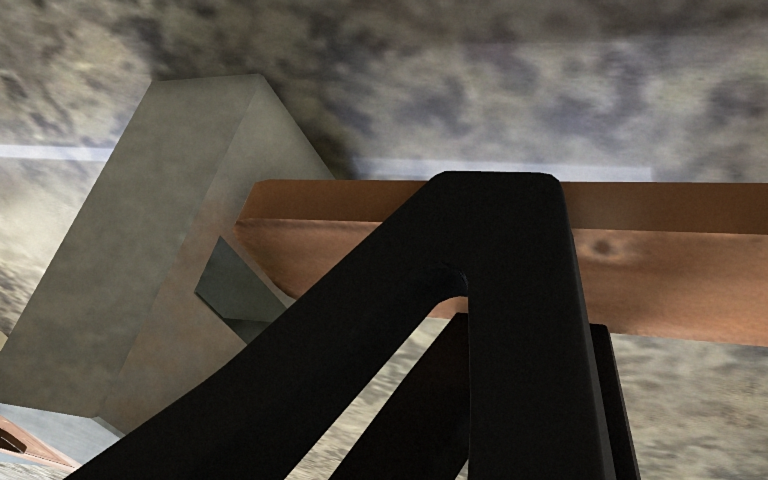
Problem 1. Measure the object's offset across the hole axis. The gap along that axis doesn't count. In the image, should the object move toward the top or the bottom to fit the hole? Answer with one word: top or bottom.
bottom
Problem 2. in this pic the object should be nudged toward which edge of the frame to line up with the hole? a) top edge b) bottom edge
b
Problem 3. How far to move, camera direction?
2.2 mm away from the camera.
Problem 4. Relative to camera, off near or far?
Near
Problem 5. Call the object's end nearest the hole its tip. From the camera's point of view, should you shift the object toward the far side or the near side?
The far side
